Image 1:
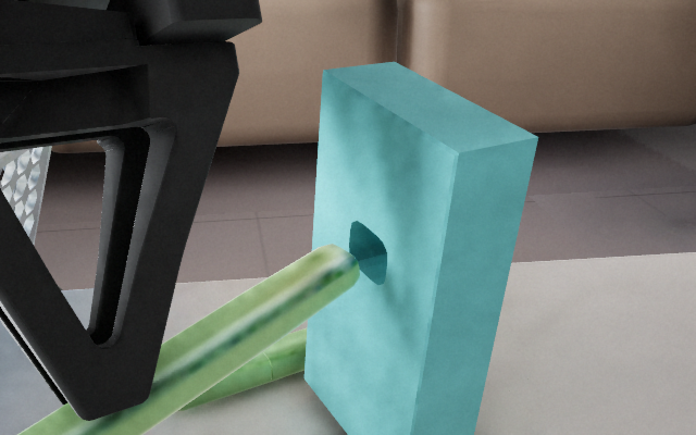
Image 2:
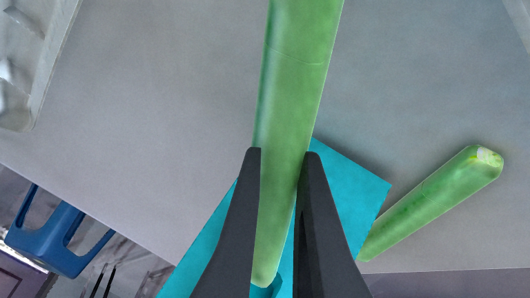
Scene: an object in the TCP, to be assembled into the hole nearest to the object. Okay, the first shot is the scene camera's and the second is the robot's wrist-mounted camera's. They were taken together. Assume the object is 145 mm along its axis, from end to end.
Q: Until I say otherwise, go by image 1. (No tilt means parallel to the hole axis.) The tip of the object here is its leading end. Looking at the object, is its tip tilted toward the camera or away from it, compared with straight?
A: away

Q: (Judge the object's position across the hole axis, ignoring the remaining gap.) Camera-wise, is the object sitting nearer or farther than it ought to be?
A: nearer

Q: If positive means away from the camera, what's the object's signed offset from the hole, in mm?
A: -1.5 mm

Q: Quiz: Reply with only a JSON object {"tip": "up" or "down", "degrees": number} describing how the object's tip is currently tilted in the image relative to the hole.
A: {"tip": "up", "degrees": 16}

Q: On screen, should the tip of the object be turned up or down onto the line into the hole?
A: down

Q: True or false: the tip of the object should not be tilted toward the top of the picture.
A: True
